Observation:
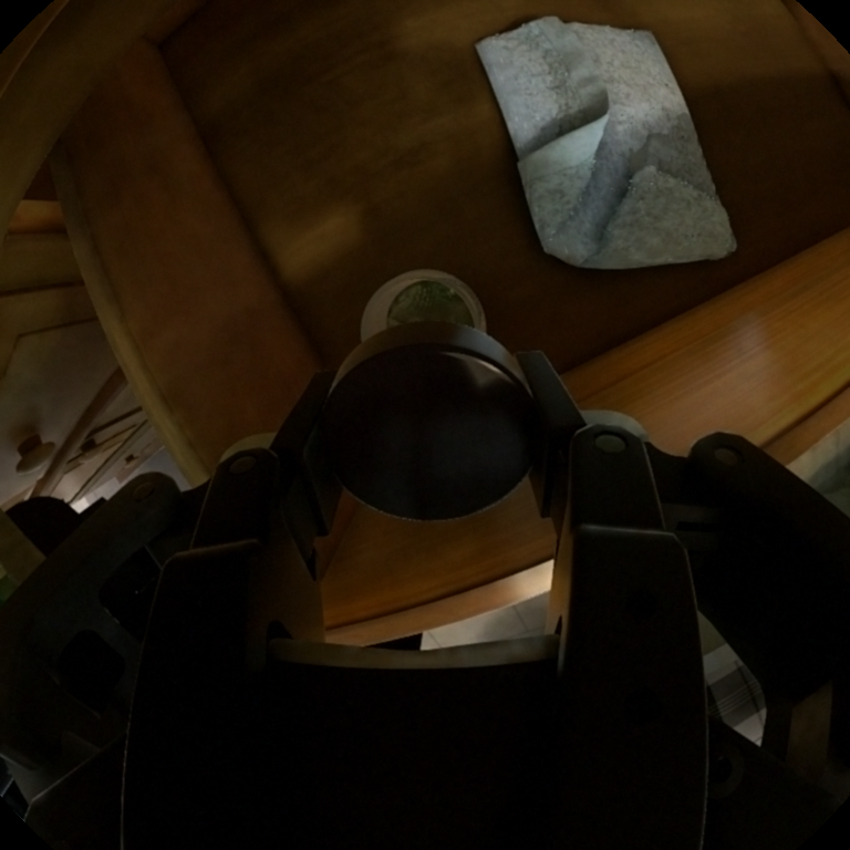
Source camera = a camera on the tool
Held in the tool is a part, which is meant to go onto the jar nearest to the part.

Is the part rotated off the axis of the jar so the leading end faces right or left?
Left

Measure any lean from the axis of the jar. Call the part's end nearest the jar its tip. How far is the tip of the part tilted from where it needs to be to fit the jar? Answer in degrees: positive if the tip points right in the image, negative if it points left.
-5°

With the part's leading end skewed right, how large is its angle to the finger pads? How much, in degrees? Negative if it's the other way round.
0

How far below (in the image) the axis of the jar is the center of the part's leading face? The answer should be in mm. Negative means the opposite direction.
13.4

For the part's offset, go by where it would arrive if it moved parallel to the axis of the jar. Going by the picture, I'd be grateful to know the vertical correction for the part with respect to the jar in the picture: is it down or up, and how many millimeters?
Up, 13.4 mm

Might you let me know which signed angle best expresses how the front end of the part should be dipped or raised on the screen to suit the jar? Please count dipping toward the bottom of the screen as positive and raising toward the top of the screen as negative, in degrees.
+16°

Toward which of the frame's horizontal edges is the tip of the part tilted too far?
Toward the top edge

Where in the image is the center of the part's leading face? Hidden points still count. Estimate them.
[430, 414]

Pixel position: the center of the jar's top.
[420, 333]

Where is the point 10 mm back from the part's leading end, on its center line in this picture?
[430, 443]

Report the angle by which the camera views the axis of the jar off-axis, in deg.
9

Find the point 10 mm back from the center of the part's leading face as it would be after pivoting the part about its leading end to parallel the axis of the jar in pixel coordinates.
[425, 430]

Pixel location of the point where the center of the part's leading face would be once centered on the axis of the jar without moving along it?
[397, 353]

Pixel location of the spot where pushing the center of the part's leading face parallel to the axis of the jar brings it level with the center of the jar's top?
[442, 375]
